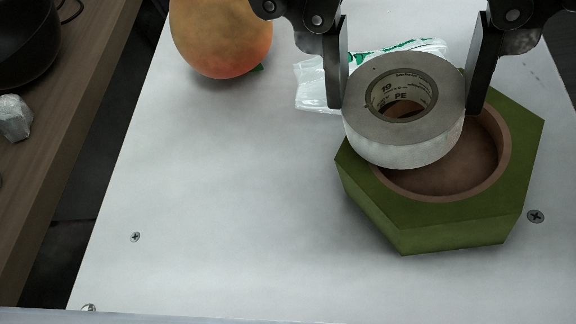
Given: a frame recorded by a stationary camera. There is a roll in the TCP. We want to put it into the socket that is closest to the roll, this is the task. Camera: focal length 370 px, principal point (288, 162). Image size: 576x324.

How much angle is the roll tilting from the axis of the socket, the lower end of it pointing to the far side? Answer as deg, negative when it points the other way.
1
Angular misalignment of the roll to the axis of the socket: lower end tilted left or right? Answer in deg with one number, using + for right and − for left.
-1
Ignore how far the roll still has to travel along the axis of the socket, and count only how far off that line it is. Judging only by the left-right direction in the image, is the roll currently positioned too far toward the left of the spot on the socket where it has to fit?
Yes
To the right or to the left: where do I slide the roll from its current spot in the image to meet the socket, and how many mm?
To the right, 14 mm
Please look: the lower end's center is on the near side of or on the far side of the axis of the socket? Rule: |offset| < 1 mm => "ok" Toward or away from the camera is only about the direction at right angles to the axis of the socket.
Far side
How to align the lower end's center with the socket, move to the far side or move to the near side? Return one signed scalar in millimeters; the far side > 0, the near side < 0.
-11
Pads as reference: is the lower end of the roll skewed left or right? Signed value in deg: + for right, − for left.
4
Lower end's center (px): (401, 120)
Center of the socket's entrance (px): (433, 140)
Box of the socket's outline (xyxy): [370, 92, 503, 196]
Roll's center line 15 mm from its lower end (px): (400, 101)
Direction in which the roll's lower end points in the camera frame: [0.27, 0.50, 0.83]
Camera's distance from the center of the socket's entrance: 18.4 cm
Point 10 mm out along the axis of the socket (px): (434, 127)
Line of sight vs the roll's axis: 36 degrees
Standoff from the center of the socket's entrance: 1 mm
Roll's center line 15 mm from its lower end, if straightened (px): (400, 101)
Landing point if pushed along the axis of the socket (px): (401, 122)
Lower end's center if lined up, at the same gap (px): (433, 138)
